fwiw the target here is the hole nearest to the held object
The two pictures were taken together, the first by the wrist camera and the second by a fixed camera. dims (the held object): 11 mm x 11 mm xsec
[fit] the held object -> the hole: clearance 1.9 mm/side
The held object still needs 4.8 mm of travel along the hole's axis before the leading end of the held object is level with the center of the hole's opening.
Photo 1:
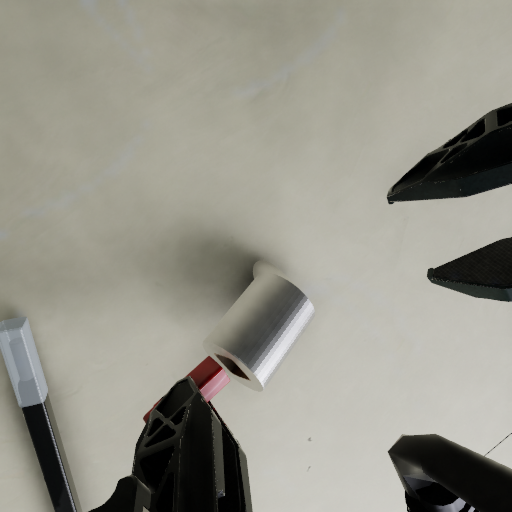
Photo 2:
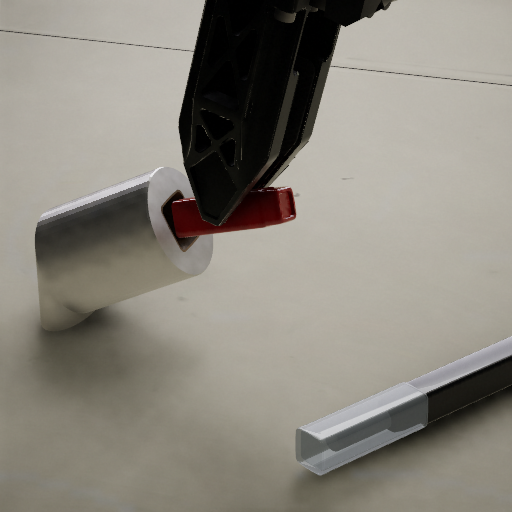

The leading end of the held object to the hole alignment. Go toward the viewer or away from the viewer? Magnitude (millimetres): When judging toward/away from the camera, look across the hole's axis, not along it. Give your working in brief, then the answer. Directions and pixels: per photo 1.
Photo 1: leading end at (219, 367), hole at (232, 366)
Photo 2: leading end at (183, 217), hole at (181, 220)
Let g be the gap along the axis, d the offset away from photo 1's camera, and s the offset to the right in photo 1
s ≈ -3.9 mm
In photo 1 it looks 3.5 mm out along the axis: 0.97 g + 0.23 d = 3.5
In photo 2 it looks -0.5 mm across the axis (down is positive): 0.66 d - 0.75 s = -0.5
Solving: g = 4.8 mm, d = -5.2 mm
=> 5.2 mm away
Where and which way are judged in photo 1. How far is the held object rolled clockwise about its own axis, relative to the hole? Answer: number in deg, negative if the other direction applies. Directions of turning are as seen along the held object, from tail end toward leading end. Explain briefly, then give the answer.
Across its leading end, its midline runs from (212, 361) to (227, 374)
Matched to the hole, that would run from (214, 363) to (225, 372)
So it's rolled about 17° clockwise
=> 17
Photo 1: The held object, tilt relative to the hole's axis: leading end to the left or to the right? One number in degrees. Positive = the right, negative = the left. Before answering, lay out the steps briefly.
Leading end at (219, 367)
10 mm back along its center line: (201, 384)
If it were straight, that would be at (204, 387)
The difference has a component of 4.1 px to the left
At about 2.46 px/mm, that's 4.1 / 2.46 = 1.7 mm
Its tail end leans asin(1.7 / 10) = 10° that way, so its leading end points to the right
=> 10
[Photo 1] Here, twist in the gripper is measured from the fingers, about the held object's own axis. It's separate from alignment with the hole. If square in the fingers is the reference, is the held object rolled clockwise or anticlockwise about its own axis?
clockwise
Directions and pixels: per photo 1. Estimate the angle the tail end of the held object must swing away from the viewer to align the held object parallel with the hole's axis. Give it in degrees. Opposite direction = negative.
-5
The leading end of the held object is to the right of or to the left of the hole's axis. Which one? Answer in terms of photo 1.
left
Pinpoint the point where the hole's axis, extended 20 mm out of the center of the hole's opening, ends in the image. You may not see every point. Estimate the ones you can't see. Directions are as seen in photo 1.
(202, 405)
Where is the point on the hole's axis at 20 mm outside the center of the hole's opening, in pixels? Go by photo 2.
(237, 200)
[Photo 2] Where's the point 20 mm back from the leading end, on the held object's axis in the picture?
(241, 210)
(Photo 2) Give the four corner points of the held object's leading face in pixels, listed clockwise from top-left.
(169, 201), (189, 196), (196, 233), (176, 239)
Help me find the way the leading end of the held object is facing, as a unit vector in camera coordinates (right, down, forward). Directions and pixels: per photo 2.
[-0.85, 0.10, 0.51]
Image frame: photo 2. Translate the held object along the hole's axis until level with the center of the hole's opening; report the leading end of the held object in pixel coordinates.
(169, 222)
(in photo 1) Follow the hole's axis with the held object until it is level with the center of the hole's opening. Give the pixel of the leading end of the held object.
(226, 358)
